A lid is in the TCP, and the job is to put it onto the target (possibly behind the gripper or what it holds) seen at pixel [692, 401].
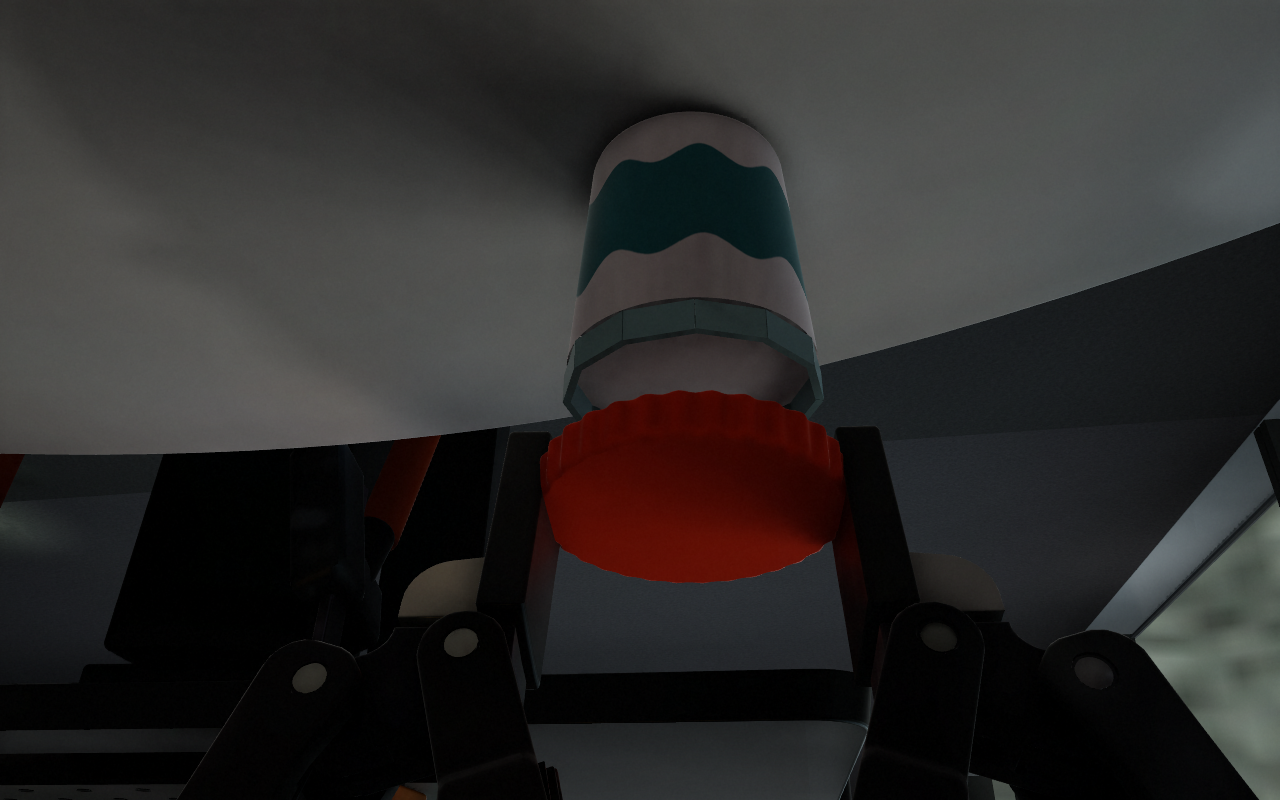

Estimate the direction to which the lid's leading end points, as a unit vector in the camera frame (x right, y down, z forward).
[0.02, -0.81, 0.58]
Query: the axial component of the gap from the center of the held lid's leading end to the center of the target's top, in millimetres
14.7 mm
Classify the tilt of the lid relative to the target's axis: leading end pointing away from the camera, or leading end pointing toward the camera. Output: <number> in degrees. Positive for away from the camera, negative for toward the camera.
6
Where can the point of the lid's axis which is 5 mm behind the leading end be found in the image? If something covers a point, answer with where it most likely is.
(692, 503)
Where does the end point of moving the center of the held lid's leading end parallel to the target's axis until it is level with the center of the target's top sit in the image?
(690, 402)
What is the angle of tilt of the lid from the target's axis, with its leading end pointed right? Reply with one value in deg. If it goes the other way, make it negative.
0
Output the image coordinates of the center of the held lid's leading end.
(691, 477)
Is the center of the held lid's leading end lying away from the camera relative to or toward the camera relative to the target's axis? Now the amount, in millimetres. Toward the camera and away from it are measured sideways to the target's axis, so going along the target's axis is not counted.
away, 0.3 mm
